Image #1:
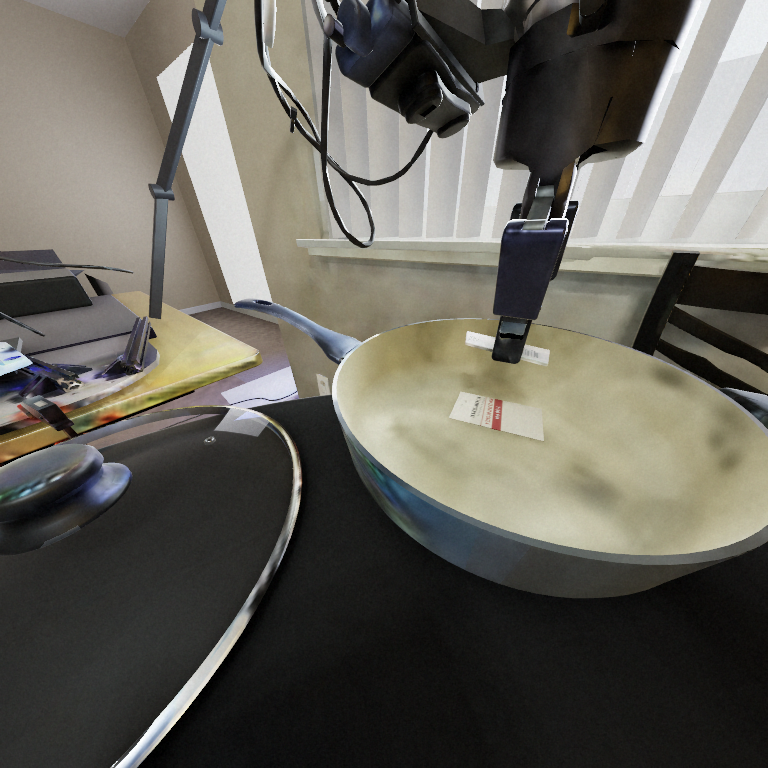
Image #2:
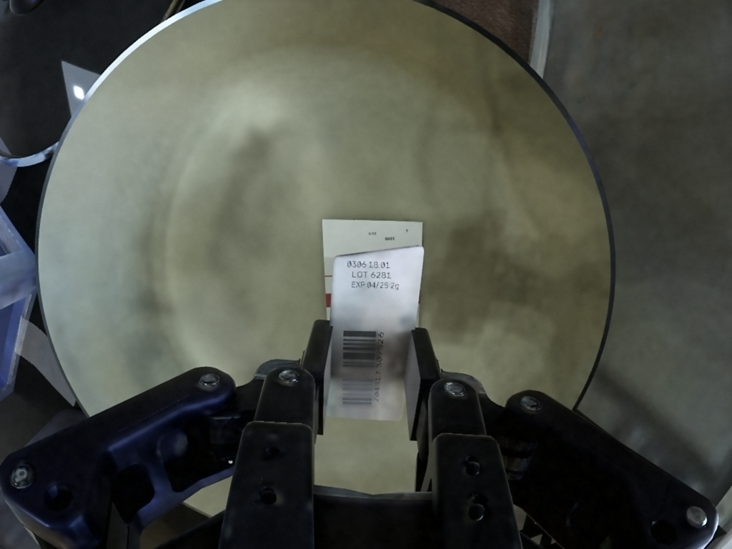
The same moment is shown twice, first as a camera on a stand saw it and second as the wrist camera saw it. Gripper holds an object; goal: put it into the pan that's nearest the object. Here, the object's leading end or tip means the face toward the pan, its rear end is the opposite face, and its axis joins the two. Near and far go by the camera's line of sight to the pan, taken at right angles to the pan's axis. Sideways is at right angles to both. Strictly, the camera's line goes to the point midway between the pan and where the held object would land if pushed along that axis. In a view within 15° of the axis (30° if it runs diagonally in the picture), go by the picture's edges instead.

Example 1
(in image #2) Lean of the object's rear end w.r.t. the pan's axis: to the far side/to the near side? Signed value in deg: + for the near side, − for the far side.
-5
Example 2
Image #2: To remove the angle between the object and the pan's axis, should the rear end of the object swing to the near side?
yes
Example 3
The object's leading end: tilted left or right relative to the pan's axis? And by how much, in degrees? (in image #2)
1 degree left
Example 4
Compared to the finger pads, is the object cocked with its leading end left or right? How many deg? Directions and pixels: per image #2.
Hard to tell from this view: probably between 22 degrees left and 8 degrees right. I'd look again from closer, or from another side.
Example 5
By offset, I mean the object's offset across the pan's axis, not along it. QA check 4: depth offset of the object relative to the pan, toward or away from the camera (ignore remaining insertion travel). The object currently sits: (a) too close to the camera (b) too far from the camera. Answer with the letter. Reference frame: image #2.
a
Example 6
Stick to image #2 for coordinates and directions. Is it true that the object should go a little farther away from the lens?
Yes
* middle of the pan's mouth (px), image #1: [504, 371]
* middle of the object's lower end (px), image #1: [503, 348]
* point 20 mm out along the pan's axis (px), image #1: [510, 348]
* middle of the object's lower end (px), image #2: [369, 341]
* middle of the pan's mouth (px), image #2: [292, 342]
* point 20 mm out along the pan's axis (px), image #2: [282, 369]
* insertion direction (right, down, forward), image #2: [-0.02, -0.26, 0.97]
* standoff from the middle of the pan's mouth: 7.3 mm
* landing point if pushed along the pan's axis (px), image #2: [368, 333]
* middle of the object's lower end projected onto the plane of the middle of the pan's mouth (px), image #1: [501, 356]
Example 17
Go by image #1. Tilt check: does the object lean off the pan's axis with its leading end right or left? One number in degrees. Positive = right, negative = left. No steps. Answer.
-5
